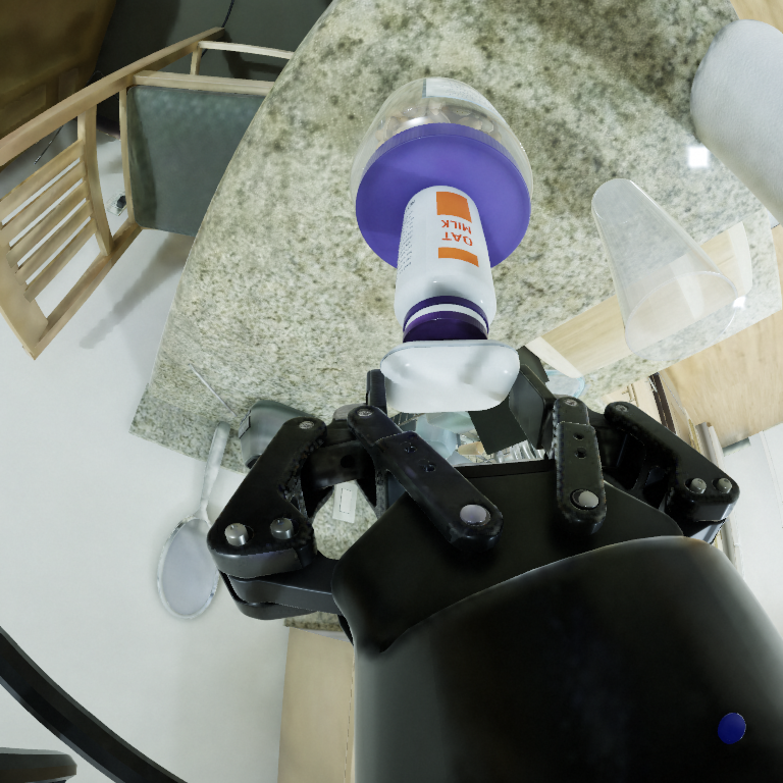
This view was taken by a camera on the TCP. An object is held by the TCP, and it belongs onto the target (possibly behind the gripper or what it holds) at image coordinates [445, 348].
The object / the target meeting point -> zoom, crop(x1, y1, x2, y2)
crop(360, 280, 540, 460)
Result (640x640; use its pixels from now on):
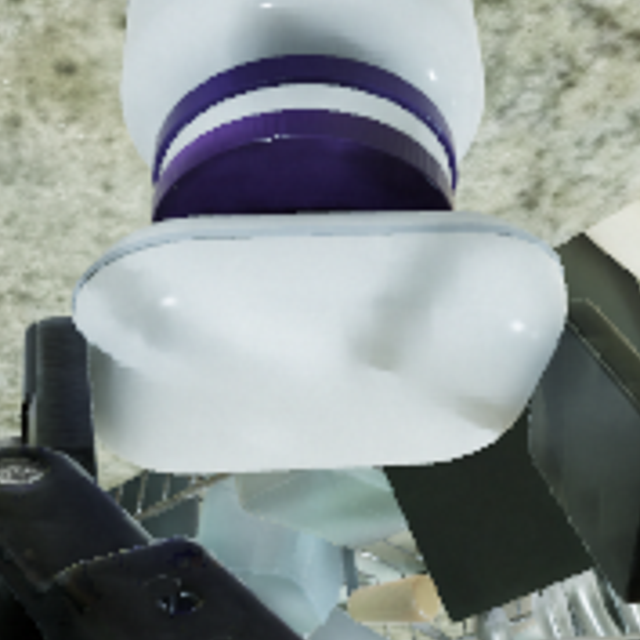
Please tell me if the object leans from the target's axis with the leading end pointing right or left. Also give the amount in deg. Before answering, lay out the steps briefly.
Leading end at (308, 286)
10 mm back along its center line: (317, 355)
If it were straight, that would be at (309, 352)
The difference has a component of 7.7 px right
At about 8.13 px/mm, that's 7.7 / 8.13 = 0.9 mm
Its rear end leans asin(0.9 / 10) = 5° that way, so its leading end points left
Answer: left, 5°
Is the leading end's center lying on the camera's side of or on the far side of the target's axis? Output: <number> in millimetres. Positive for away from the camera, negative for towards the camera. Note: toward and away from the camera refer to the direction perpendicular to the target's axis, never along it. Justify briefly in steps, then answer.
Leading end at (308, 286), target at (303, 243)
Gap along the axis ≈ 3.0 mm
Pushed straight on, it lands at (308, 267)
Its miss has a component of 24.6 px away from the camera
Scale that way ≈ 4.88 px/mm
Offset = 24.6 / 4.88 = 5.0 mm
Answer: 5.0
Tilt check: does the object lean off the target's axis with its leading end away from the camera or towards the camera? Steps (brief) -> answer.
Leading end at (308, 286)
10 mm back along its center line: (317, 355)
If it were straight, that would be at (309, 352)
The difference has a component of 3.1 px away from the camera
At about 4.56 px/mm, that's 3.1 / 4.56 = 0.7 mm
Its rear end leans asin(0.7 / 10) = 4° that way, so its leading end points towards the camera
Answer: towards
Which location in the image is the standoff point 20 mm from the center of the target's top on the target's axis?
(305, 378)
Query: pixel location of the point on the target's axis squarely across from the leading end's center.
(304, 262)
